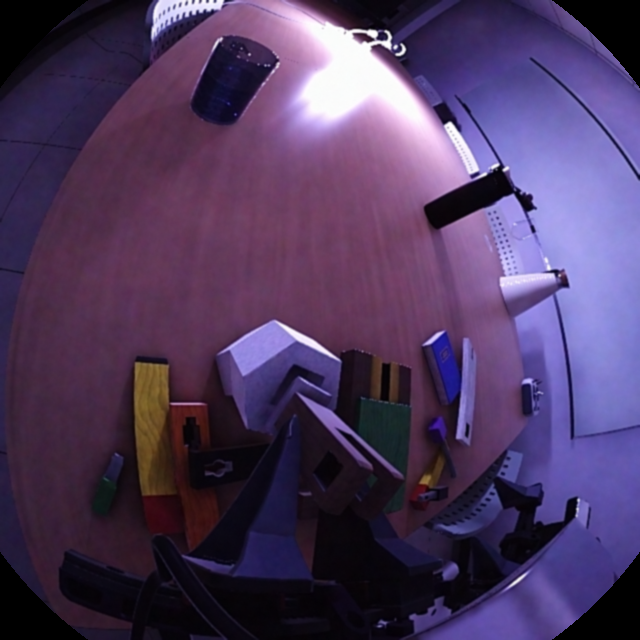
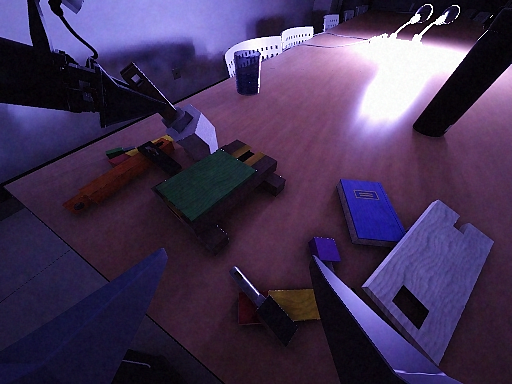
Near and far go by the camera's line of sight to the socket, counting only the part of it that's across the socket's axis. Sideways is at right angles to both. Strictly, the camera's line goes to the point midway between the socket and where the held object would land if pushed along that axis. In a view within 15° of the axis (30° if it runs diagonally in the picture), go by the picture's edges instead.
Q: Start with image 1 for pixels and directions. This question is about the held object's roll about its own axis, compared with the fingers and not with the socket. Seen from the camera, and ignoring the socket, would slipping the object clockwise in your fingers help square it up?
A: No
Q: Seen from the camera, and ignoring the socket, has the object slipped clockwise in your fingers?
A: Yes
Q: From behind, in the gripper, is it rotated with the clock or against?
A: with
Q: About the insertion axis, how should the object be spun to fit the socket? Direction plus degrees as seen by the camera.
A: CCW 6°
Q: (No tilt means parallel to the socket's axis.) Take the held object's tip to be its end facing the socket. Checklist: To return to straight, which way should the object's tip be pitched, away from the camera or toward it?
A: The tip should be pitched 13° toward the camera.
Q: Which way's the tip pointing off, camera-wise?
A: Away from the camera.
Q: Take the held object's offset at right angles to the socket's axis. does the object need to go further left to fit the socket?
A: no
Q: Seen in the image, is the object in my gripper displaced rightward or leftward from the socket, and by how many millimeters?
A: Leftward, 4.3 mm
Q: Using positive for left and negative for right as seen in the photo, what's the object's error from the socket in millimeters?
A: +4.3 mm
